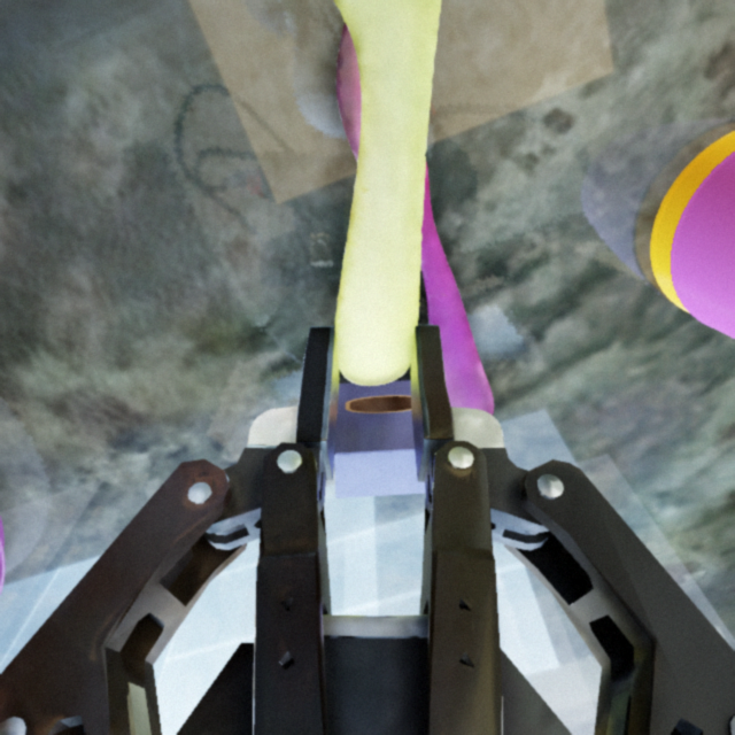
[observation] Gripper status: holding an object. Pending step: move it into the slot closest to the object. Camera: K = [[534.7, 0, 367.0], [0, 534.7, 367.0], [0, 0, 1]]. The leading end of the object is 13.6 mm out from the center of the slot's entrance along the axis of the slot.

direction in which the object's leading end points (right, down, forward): [-0.02, 0.61, 0.79]
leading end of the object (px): (373, 383)
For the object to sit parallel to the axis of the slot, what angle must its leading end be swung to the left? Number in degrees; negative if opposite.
1
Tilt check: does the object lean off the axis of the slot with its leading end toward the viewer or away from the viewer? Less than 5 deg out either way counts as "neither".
neither
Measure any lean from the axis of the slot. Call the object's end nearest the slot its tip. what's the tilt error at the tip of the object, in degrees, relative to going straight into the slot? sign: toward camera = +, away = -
+4°
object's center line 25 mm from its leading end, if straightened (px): (377, 334)
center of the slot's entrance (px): (385, 404)
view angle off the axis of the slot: 30 deg
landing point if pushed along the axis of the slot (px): (371, 405)
